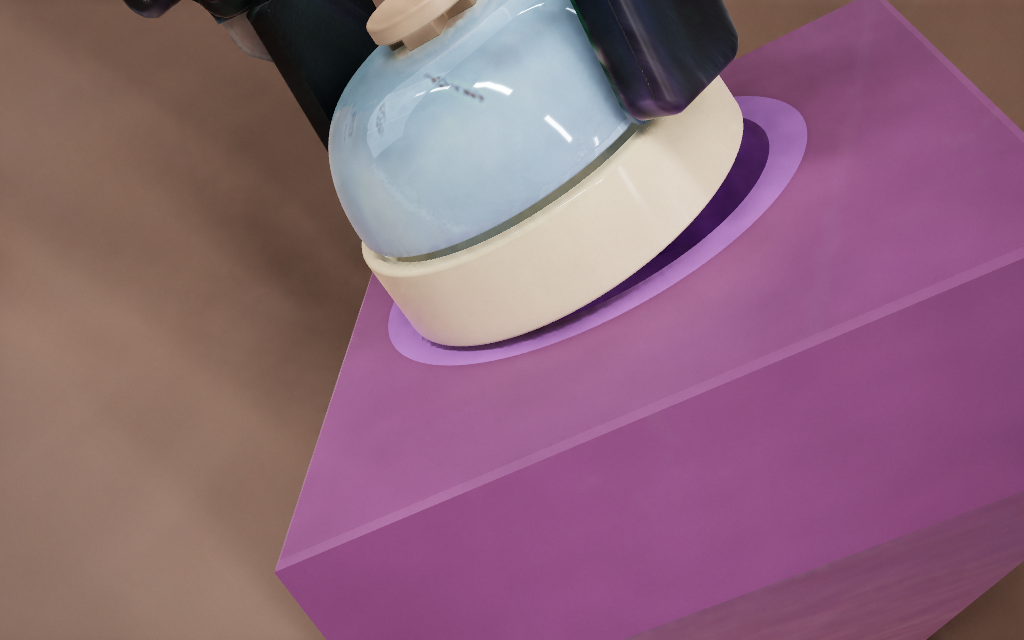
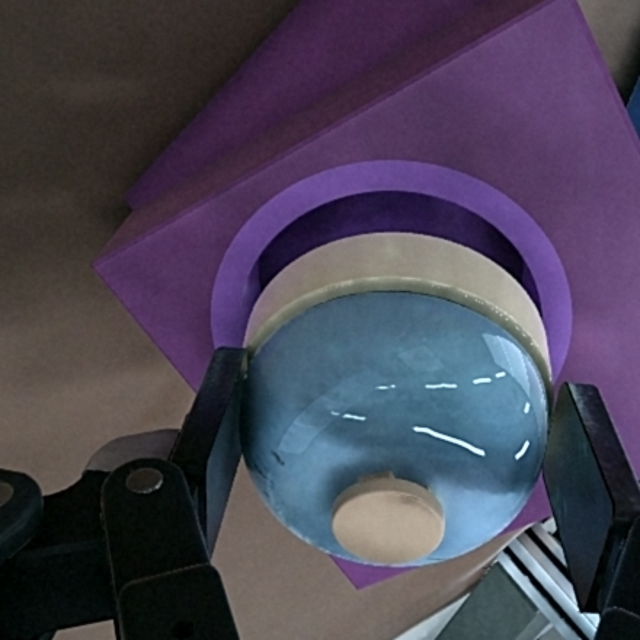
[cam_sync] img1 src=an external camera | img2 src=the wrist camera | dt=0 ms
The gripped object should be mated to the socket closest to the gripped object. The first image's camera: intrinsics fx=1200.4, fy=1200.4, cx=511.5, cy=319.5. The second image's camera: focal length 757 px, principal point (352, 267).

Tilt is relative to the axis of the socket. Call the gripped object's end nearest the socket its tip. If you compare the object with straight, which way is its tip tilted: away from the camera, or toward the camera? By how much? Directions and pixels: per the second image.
Toward the camera, 7 degrees
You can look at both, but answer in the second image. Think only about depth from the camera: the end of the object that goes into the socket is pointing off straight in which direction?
Toward the camera
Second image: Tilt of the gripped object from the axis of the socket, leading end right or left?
Right
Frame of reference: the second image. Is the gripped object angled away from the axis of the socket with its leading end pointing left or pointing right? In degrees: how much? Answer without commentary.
Right, 2°
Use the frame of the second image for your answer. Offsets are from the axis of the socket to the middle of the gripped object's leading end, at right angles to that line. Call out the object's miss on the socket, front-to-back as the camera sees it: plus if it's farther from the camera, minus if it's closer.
+4.4 mm
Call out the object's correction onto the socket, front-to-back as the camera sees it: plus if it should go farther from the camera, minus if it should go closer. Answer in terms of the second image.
-4.4 mm
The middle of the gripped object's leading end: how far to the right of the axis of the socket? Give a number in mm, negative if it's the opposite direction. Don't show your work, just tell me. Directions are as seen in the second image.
1.0
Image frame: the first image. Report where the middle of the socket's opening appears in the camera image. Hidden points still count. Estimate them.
(586, 219)
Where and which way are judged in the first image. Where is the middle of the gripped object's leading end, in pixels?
(568, 209)
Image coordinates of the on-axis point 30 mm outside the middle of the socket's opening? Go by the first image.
(506, 71)
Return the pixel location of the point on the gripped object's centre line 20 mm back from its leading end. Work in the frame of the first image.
(504, 118)
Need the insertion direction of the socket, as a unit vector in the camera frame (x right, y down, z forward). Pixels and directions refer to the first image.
[0.47, 0.79, 0.39]
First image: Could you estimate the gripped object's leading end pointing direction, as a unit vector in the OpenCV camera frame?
[0.54, 0.71, 0.45]
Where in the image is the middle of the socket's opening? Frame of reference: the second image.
(389, 332)
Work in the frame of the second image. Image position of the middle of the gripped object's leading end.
(394, 360)
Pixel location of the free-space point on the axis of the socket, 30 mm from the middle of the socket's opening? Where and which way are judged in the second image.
(389, 414)
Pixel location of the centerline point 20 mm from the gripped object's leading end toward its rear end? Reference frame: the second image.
(391, 425)
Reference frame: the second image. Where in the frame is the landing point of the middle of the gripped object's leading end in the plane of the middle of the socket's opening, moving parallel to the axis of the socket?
(393, 348)
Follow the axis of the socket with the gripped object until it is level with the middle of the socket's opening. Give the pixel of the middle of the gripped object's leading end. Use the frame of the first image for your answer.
(580, 232)
